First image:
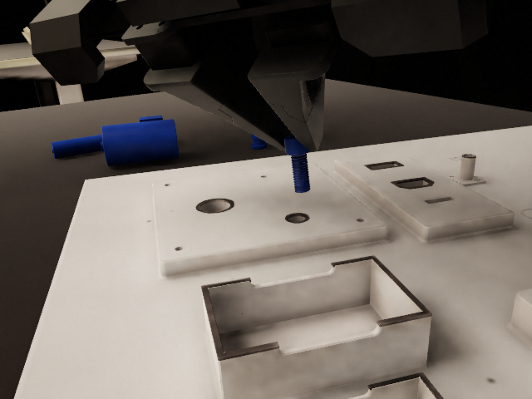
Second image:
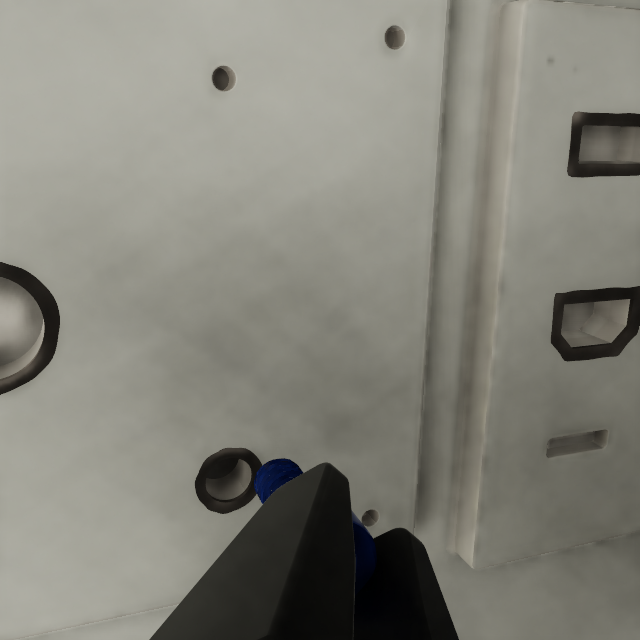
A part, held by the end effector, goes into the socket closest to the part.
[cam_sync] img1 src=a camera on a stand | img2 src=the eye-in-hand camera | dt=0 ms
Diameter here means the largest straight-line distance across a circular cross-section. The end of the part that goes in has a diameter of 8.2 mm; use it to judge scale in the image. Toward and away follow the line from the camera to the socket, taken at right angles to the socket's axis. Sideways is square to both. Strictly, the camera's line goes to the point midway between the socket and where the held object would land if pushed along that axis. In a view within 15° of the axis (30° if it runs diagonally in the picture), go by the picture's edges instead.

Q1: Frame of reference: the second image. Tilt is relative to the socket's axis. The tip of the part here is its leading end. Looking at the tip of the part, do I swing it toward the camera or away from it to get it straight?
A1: Toward

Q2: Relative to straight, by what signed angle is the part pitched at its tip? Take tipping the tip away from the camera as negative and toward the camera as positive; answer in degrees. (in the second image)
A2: -6°

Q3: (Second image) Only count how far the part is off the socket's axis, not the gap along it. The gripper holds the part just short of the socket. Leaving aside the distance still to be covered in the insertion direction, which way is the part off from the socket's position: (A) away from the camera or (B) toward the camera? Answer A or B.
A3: B

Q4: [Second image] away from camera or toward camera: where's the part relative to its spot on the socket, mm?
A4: toward camera, 2 mm

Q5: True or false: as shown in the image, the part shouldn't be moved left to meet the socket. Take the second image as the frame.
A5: False

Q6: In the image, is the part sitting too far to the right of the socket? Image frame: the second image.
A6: Yes
